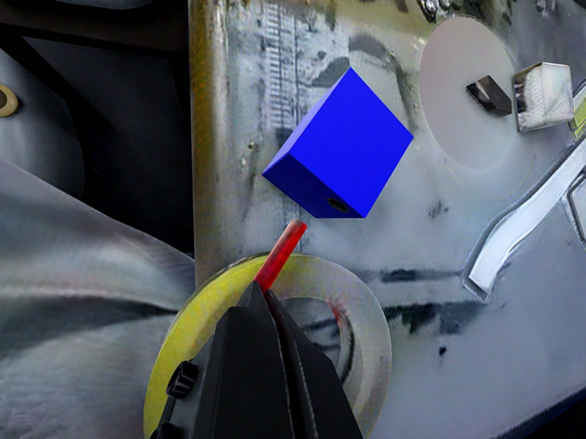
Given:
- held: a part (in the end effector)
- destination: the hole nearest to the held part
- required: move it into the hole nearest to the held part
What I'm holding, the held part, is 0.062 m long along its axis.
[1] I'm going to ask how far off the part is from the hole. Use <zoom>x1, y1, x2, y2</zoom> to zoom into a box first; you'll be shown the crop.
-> <zoom>200, 140, 380, 320</zoom>
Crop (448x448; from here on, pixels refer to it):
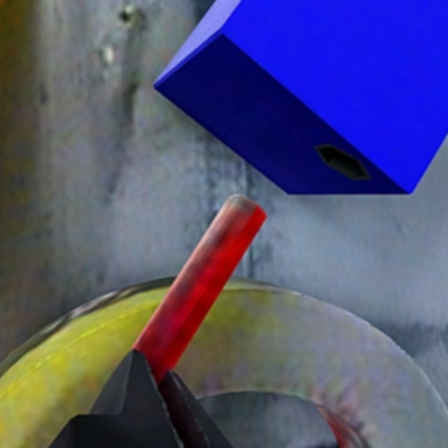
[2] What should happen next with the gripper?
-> Move the part 9 mm right and 2 mm to the far side. Then push it straight in.
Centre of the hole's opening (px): (341, 162)
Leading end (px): (249, 203)
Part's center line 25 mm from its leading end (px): (162, 341)
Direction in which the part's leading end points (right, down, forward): [0.53, -0.82, 0.21]
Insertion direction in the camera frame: [0.55, -0.81, 0.20]
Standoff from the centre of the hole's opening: 15 mm
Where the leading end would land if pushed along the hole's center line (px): (299, 129)
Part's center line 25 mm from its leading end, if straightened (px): (159, 339)
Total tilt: 2°
